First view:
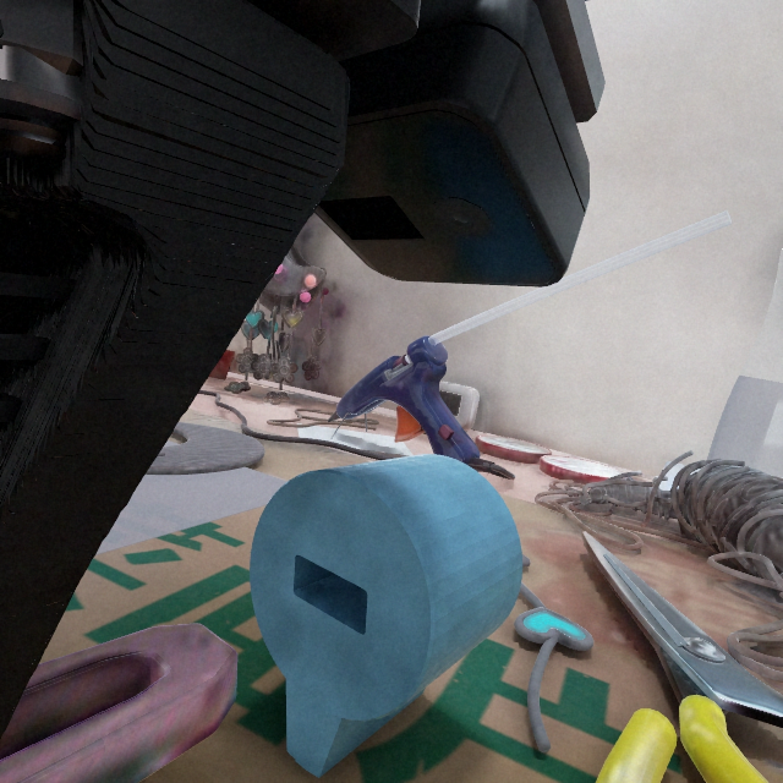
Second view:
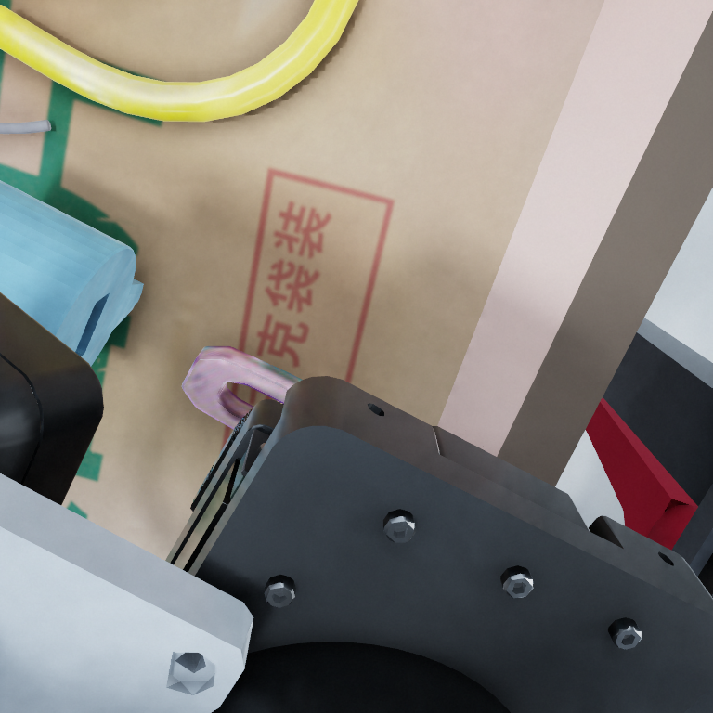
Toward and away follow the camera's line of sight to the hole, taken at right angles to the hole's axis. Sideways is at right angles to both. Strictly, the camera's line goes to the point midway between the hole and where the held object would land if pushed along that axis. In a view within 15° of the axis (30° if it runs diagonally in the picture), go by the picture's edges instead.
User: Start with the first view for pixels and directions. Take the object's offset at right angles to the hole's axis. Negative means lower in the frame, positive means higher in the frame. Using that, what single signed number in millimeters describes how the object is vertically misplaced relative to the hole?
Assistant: -2.8 mm
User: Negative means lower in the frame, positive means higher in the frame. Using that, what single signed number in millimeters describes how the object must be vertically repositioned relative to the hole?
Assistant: +2.8 mm
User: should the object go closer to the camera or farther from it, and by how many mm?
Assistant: farther from the camera, 1.9 mm
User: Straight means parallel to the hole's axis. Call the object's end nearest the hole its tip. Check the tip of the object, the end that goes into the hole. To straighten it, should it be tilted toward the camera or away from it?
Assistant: Away from it
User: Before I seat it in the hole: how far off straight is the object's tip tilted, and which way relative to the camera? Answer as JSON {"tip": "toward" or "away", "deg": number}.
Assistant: {"tip": "toward", "deg": 2.3}
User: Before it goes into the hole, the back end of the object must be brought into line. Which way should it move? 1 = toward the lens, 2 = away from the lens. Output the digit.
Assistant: 1
